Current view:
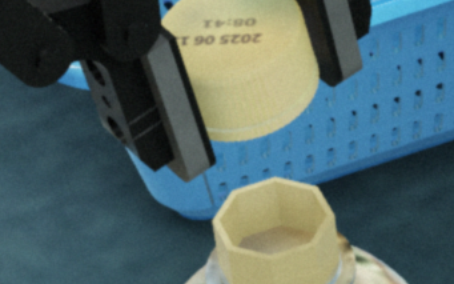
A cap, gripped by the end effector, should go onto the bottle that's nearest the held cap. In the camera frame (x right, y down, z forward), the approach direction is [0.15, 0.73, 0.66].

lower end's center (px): (244, 87)
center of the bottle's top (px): (273, 217)
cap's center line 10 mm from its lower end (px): (233, 51)
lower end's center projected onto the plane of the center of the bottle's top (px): (262, 212)
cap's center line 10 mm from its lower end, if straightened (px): (238, 48)

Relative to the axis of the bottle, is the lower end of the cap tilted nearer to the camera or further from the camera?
further

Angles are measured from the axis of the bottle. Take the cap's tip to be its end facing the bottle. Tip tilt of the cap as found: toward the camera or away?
As found, the tip is tilted 3° away from the camera.

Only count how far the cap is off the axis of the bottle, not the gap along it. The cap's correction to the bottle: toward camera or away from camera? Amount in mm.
Toward camera, 2.0 mm.

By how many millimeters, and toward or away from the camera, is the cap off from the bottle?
2.0 mm away from the camera.

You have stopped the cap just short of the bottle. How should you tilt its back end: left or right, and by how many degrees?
Right, 6°

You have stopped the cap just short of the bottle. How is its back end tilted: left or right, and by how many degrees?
Left, 6°
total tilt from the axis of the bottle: 7°
